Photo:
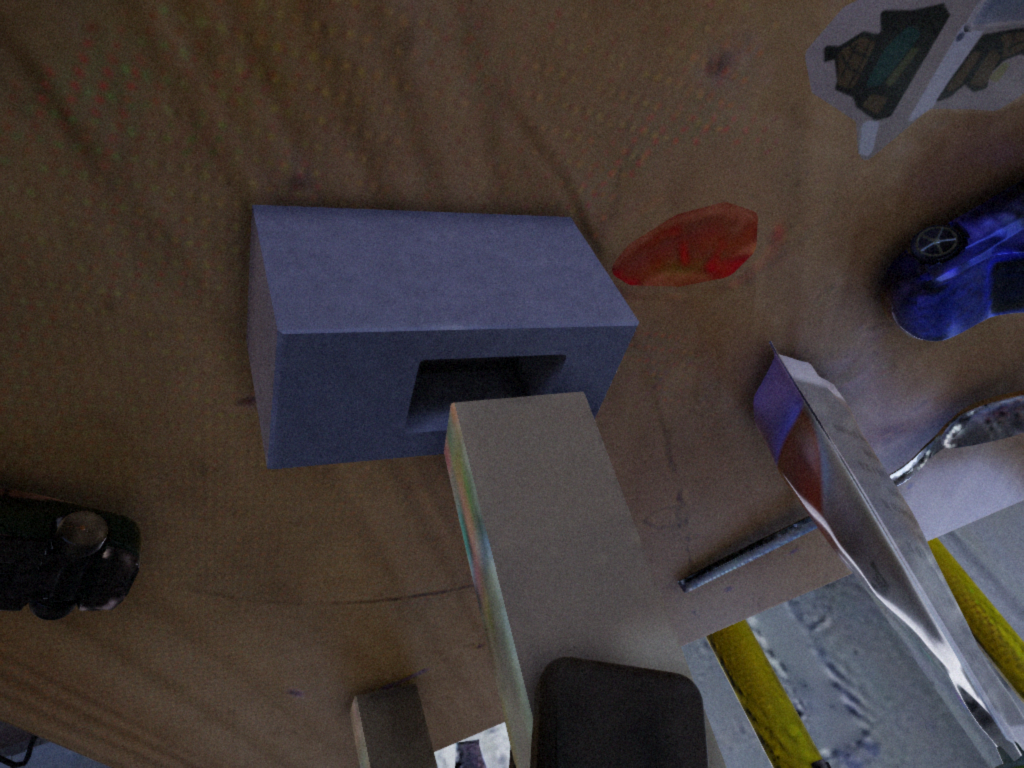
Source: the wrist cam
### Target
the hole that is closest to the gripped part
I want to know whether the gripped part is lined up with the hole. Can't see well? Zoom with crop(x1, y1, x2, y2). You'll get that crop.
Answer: crop(310, 270, 760, 720)
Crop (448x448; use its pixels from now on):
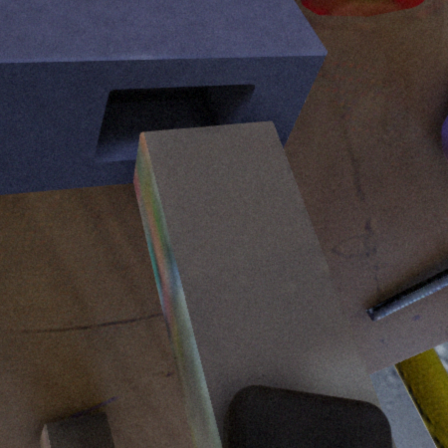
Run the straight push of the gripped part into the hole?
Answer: No. Tilt the gripped part's rear end 6.3 deg right and 2.1 deg toward the camera, pivoting on its leading end. Twist it 7.3 deg clockwise, as seen from its rear end. Move the gripped part 2.7 mm left and 2.3 mm toward the camera. Then slide it straight in.
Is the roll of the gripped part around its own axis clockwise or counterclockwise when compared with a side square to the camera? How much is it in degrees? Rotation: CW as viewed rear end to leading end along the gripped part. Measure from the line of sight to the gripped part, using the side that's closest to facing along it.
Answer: 18.4 deg clockwise
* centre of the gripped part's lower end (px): (201, 150)
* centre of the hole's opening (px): (174, 123)
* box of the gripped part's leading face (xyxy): [132, 119, 273, 180]
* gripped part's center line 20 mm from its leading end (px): (228, 243)
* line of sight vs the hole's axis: 50.0 deg
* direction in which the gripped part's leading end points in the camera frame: [-0.23, -0.76, 0.61]
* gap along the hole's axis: 6.7 mm
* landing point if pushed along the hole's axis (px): (190, 124)
